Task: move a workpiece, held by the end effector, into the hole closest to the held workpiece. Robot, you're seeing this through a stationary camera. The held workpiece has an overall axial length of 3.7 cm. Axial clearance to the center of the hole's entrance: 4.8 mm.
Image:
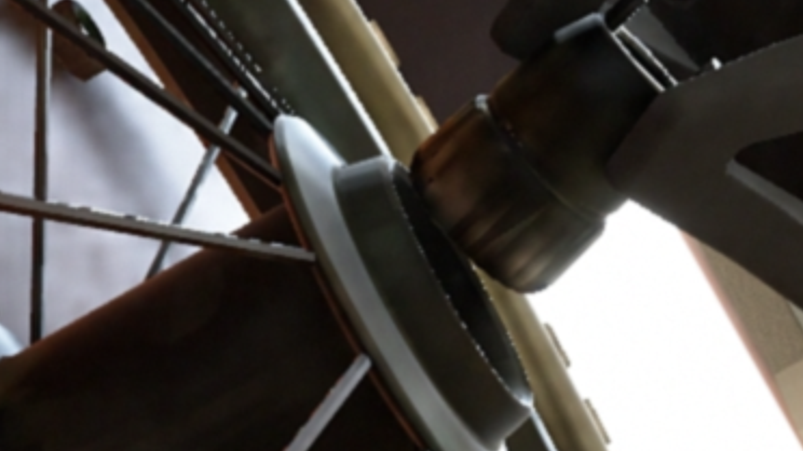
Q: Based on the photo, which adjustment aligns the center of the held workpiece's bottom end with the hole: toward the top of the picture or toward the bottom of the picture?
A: Down
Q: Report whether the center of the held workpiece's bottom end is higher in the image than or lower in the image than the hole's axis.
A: Higher
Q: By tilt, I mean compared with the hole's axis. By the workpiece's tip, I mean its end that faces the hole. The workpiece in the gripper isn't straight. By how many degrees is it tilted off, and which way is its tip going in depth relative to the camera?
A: 8°, tip away from the camera
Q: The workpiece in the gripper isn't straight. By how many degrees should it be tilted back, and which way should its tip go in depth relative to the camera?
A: 8°, tip toward the camera
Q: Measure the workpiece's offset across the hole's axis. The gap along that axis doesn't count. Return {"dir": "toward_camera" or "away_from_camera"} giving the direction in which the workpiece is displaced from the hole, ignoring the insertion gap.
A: {"dir": "toward_camera"}
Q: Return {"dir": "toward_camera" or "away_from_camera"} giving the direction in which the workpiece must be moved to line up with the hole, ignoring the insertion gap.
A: {"dir": "away_from_camera"}
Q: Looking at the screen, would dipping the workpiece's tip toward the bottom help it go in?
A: No
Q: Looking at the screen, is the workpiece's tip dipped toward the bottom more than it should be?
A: Yes
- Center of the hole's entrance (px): (461, 283)
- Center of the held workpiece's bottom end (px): (468, 232)
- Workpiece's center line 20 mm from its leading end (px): (582, 123)
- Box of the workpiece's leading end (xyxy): [402, 164, 533, 300]
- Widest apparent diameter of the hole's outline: 267 px
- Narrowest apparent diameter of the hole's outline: 36 px
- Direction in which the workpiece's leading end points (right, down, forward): [-0.72, 0.66, 0.21]
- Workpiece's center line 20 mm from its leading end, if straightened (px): (608, 154)
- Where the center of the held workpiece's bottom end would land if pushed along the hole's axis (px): (435, 250)
